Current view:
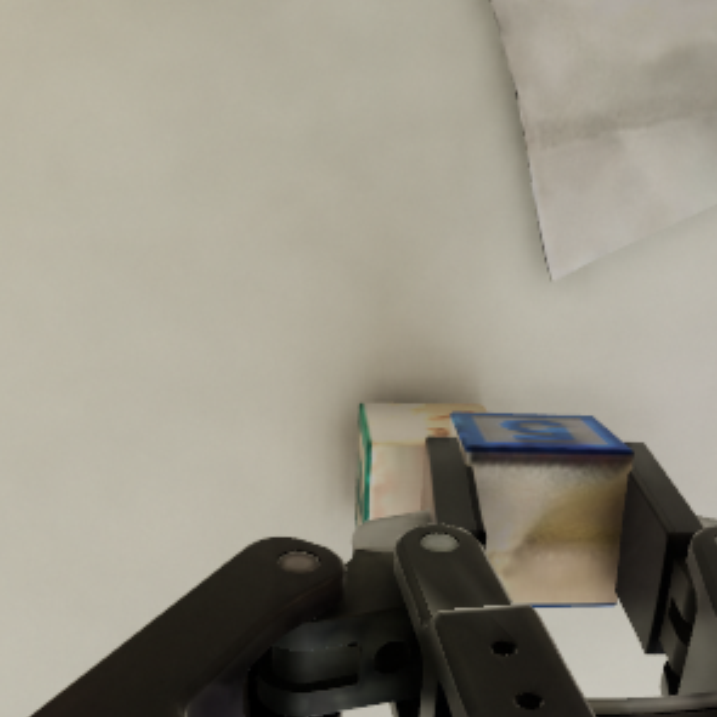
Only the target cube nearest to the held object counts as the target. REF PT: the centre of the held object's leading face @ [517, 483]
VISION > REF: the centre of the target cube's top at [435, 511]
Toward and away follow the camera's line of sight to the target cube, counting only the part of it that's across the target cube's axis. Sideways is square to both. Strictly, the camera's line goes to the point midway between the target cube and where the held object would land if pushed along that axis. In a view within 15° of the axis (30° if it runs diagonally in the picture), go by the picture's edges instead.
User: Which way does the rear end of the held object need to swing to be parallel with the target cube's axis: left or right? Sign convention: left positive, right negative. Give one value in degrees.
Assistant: -1

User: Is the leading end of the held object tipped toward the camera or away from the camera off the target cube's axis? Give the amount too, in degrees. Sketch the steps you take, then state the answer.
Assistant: Leading end at [517, 483]
20 mm back along its center line: [536, 515]
If it were straight, that would be at [542, 525]
The difference has a component of 11.4 px toward the camera
At about 5.01 px/mm, that's 11.4 / 5.01 = 2.3 mm
Its rear end leans asin(2.3 / 20) = 7° that way, so its leading end points away from the camera
=> away, 7 degrees
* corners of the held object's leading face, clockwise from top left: [449, 410], [594, 414], [581, 552], [441, 550]
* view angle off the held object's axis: 19 degrees
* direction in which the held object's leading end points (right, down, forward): [-0.04, -0.15, 0.99]
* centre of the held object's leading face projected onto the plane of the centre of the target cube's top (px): [513, 475]
